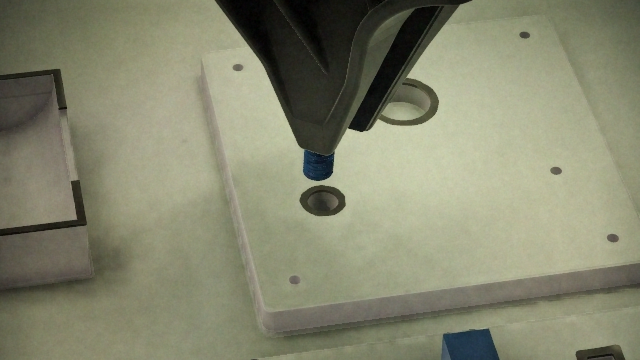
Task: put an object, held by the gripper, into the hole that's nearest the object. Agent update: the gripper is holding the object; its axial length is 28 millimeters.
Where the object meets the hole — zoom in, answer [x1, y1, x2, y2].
[250, 110, 410, 270]
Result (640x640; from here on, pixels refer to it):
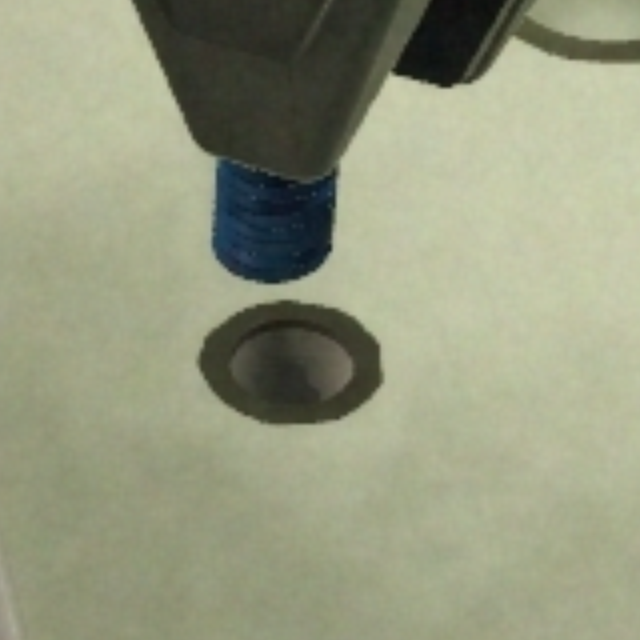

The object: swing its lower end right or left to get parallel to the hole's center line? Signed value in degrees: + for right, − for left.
2

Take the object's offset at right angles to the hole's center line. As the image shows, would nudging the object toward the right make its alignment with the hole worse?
No

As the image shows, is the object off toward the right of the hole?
No

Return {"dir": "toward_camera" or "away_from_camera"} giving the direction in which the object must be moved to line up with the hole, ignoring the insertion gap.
{"dir": "away_from_camera"}

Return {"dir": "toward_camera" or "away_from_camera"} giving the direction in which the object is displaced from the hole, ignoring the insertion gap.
{"dir": "toward_camera"}

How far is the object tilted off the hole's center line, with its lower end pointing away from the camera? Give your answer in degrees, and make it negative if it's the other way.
0

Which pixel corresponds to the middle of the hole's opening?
(292, 362)

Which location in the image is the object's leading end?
(271, 246)

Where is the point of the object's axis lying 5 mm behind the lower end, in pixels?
(275, 193)

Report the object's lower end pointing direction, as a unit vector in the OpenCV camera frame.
[-0.05, 0.72, 0.69]

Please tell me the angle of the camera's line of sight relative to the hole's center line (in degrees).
46°

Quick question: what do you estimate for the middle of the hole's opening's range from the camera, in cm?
56.9 cm

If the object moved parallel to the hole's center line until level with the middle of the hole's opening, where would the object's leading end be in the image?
(265, 430)
